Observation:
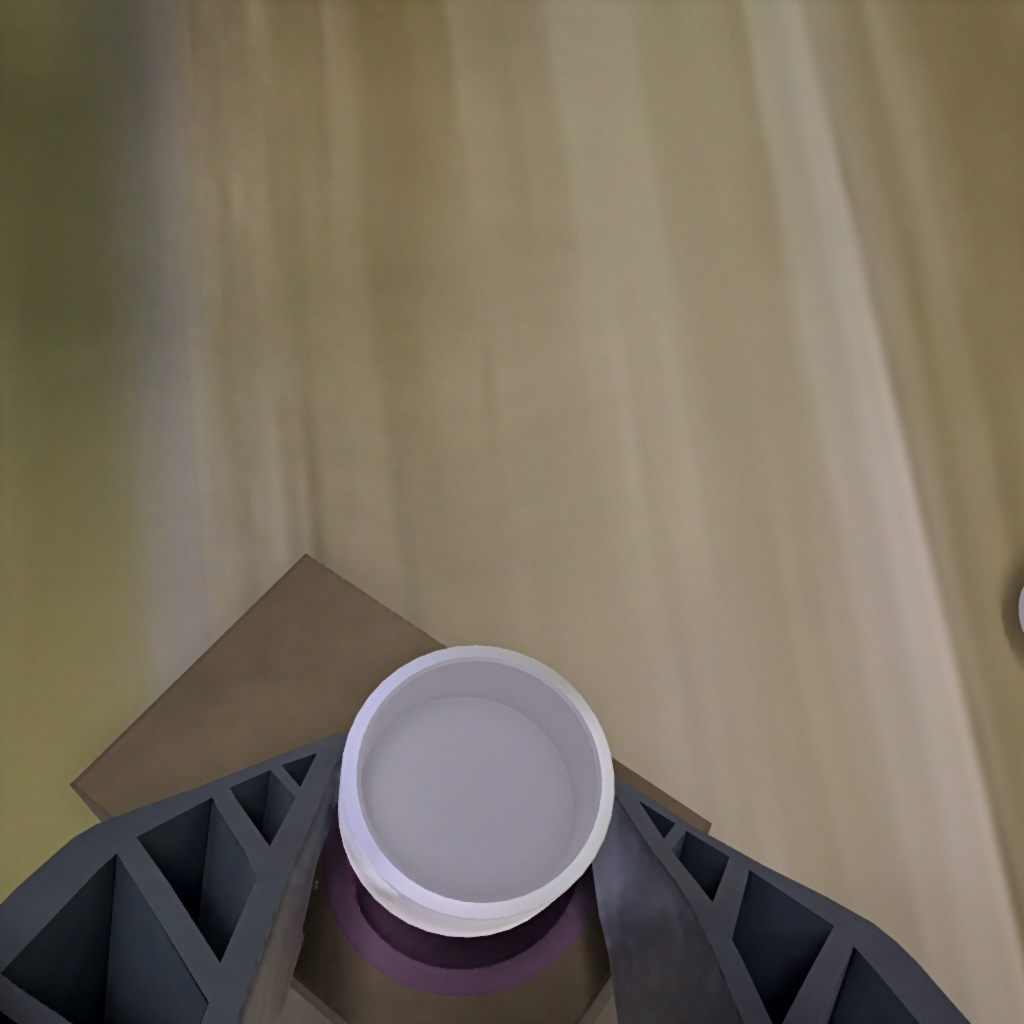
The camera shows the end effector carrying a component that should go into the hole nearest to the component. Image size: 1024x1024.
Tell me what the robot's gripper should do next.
Tilt the component's rear end 9° left and 10° away from the camera, pivoting on its leading end. Move the component 3.0 mm away from the camera. Then guide it straight in.
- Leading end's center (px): (464, 806)
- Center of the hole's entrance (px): (464, 846)
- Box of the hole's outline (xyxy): [347, 738, 581, 969]
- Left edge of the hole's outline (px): (346, 866)
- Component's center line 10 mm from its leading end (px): (475, 784)
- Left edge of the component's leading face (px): (338, 823)
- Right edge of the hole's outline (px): (579, 826)
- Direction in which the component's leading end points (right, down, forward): [-0.16, 0.46, 0.88]
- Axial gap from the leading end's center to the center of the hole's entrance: 20.6 mm
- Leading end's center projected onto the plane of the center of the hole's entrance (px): (472, 868)
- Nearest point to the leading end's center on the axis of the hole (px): (454, 781)
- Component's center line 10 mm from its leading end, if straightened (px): (458, 769)
